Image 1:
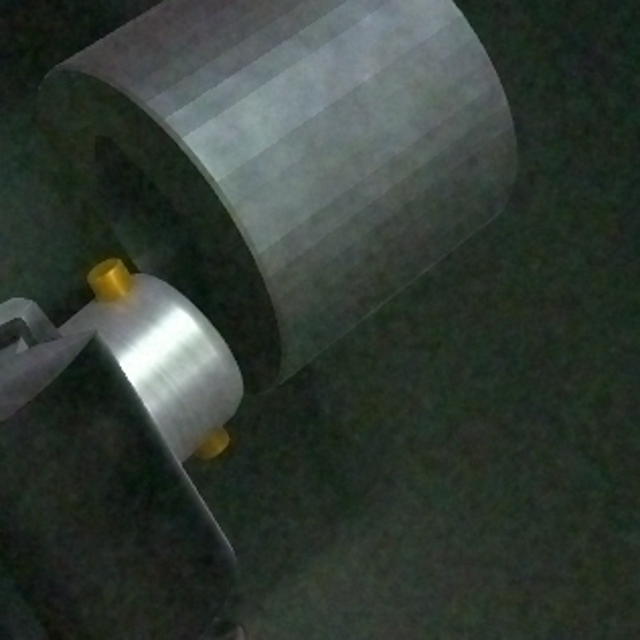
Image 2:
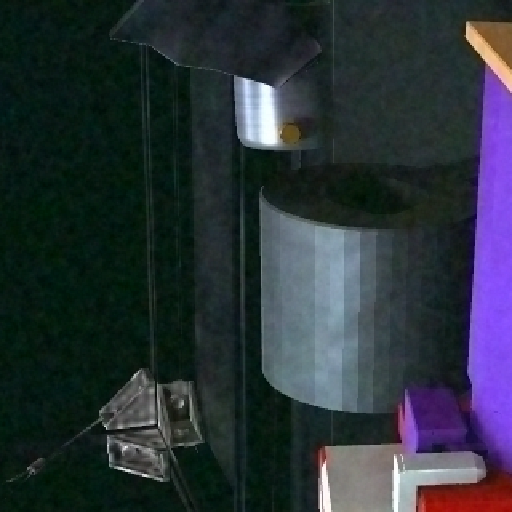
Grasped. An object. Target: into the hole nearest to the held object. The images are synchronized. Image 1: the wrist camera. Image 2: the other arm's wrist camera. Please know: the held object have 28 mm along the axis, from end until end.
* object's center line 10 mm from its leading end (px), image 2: (284, 92)
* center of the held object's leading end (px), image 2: (286, 142)
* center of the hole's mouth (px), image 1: (152, 236)
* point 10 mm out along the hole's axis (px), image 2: (376, 146)
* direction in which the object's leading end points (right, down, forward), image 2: [-0.03, 0.93, 0.36]
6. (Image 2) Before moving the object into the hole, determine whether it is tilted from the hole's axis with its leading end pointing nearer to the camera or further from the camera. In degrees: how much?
4° nearer
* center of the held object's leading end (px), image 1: (186, 337)
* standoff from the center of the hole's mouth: 9.1 mm
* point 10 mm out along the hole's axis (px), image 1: (86, 281)
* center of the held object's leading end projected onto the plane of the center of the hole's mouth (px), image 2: (287, 185)
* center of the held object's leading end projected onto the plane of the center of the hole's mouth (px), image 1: (247, 292)
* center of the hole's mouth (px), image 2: (375, 193)
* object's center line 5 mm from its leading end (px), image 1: (153, 366)
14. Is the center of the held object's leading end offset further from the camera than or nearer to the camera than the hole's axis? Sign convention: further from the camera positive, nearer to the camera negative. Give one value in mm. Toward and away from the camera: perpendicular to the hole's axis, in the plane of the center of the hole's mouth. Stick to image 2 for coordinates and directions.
3.5
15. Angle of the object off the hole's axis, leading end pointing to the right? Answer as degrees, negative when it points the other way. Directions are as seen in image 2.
3
